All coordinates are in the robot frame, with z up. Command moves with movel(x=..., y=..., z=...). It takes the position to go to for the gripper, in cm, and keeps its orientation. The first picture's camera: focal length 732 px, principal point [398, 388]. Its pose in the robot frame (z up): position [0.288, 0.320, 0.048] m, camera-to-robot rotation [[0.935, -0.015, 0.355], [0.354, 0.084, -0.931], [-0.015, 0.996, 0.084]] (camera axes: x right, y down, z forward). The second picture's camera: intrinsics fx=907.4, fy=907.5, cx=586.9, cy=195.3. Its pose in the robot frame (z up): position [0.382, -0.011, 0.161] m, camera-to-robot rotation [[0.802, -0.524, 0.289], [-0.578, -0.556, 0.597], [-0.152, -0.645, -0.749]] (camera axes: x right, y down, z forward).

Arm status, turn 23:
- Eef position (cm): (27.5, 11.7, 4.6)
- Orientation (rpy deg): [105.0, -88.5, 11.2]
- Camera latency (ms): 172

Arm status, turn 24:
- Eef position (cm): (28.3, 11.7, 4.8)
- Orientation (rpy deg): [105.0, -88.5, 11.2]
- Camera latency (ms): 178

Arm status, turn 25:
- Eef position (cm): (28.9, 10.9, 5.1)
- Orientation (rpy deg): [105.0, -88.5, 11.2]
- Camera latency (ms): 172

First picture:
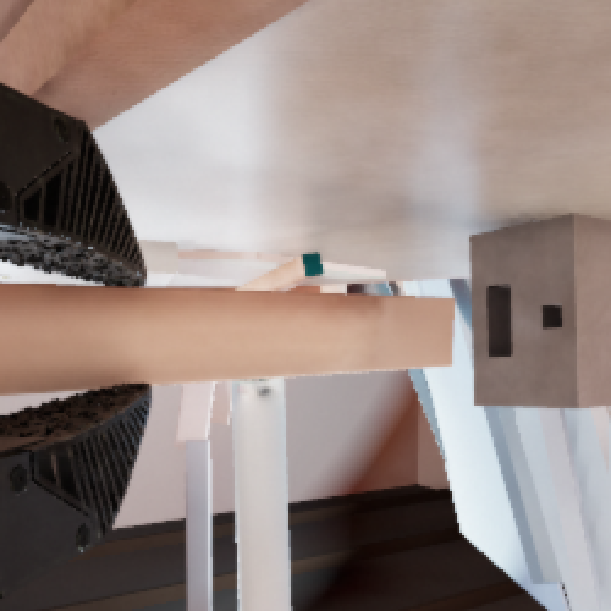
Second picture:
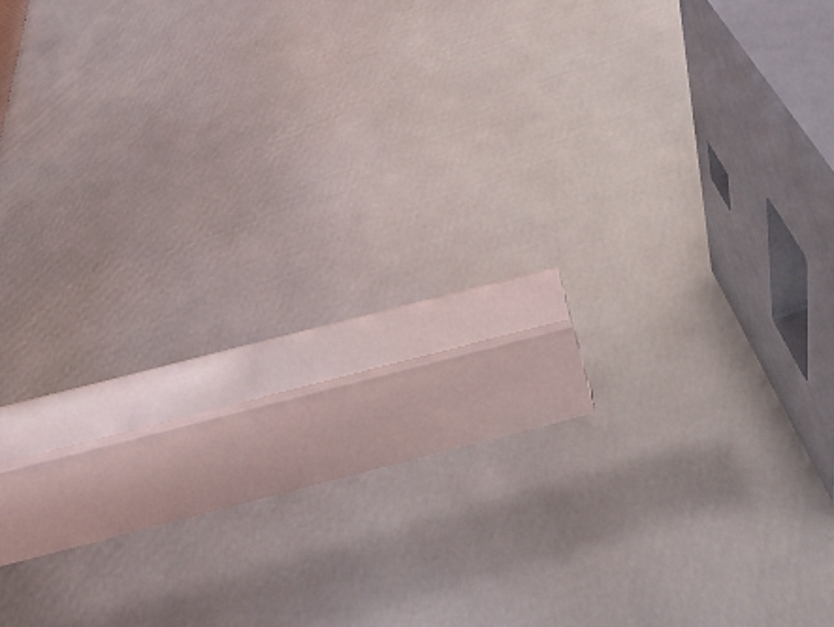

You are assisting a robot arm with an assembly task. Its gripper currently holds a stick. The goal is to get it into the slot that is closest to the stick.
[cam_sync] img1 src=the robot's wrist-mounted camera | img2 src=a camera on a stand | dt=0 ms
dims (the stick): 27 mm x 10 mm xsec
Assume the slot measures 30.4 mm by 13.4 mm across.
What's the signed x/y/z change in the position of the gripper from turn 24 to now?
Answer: (0.6, -0.8, 0.3)
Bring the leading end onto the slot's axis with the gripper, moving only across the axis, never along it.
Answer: movel(x=28.9, y=10.8, z=4.6)
